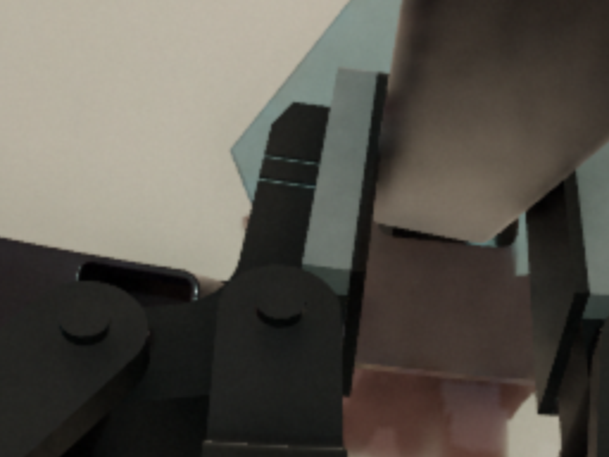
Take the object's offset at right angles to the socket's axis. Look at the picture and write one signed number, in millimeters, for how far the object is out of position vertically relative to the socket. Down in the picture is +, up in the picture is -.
+4 mm
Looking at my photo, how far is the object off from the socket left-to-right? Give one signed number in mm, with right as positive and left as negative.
-2 mm
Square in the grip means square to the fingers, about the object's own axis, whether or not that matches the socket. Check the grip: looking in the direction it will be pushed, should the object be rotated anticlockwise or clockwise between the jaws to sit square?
It should be rotated anticlockwise between the jaws.
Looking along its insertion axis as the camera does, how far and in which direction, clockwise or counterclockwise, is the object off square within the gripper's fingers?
It's 6° clockwise off square in the fingers.
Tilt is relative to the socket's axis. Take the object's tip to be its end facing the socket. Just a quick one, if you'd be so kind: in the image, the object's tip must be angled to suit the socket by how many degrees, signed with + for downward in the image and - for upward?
+2°
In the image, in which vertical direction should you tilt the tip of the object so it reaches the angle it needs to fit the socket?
Down
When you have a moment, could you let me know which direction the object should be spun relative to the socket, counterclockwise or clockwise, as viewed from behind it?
Counterclockwise
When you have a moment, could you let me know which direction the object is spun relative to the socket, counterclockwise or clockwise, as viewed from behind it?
Clockwise
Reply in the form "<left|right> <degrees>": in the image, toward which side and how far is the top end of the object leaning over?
right 6
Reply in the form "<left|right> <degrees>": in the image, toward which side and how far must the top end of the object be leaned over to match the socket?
left 6
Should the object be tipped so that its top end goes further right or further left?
left
